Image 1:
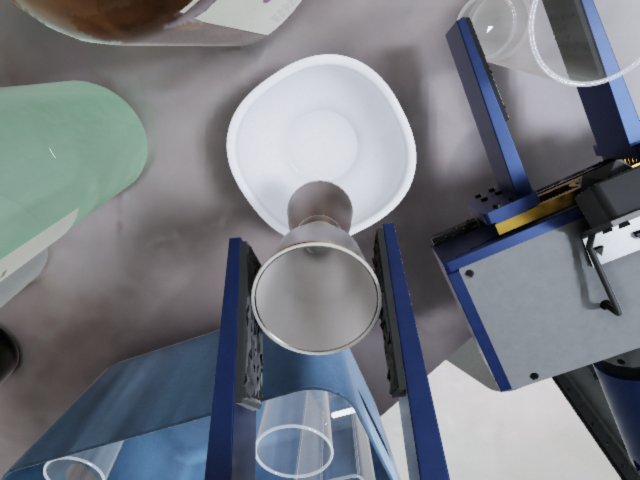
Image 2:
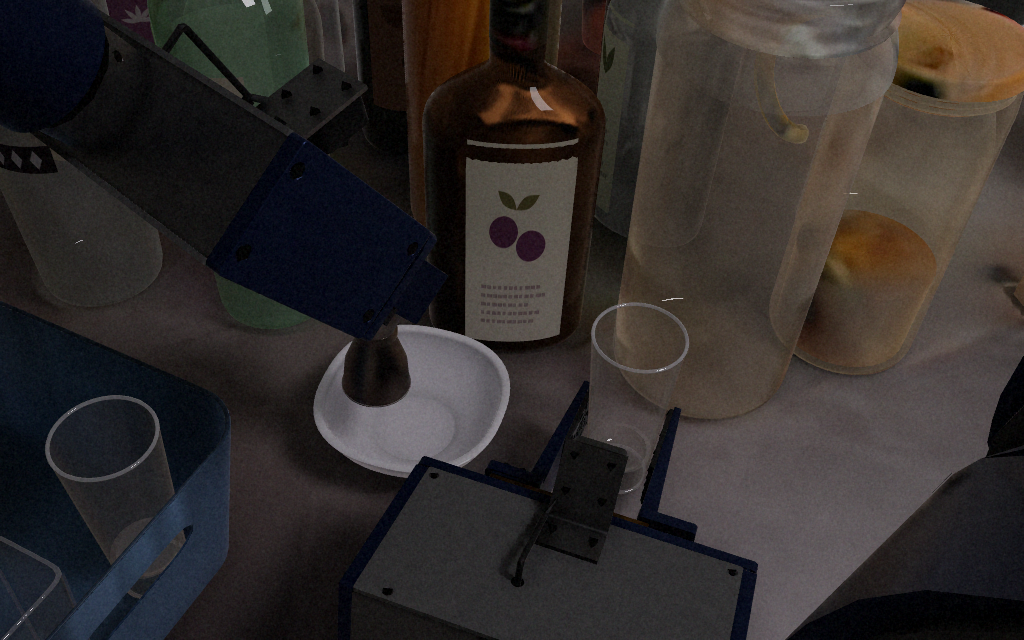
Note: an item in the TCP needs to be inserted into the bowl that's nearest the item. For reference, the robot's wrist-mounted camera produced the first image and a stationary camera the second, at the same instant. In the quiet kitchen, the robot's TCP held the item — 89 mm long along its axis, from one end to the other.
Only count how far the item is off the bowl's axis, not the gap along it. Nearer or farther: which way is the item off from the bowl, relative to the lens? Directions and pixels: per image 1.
Farther
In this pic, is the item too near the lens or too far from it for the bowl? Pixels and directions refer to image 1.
Too far
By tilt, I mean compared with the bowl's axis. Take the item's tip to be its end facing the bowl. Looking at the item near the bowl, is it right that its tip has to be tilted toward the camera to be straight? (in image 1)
Yes
